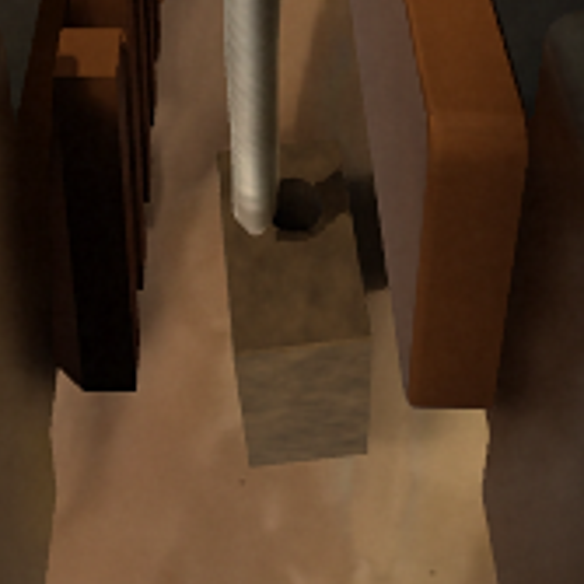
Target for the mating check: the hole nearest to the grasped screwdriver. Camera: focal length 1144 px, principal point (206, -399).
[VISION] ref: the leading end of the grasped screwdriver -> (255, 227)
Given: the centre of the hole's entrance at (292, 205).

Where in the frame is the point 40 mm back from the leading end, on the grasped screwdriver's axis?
(258, 43)
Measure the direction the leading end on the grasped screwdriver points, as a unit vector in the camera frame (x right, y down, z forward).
[0.02, 0.76, 0.65]
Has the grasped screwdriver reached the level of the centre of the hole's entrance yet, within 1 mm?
no
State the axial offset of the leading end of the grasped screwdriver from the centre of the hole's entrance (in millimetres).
7.0 mm
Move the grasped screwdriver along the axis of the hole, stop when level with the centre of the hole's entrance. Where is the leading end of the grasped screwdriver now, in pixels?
(258, 254)
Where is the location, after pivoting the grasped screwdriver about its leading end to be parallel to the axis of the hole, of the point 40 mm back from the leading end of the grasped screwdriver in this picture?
(234, 24)
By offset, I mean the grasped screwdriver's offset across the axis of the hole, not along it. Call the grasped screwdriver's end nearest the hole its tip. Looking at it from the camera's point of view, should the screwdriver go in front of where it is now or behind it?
behind
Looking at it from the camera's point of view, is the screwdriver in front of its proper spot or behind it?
front
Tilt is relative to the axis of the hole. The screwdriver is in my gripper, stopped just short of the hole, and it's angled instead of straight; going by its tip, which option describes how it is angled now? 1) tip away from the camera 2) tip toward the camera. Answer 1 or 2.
1
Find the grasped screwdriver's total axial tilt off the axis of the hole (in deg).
4°
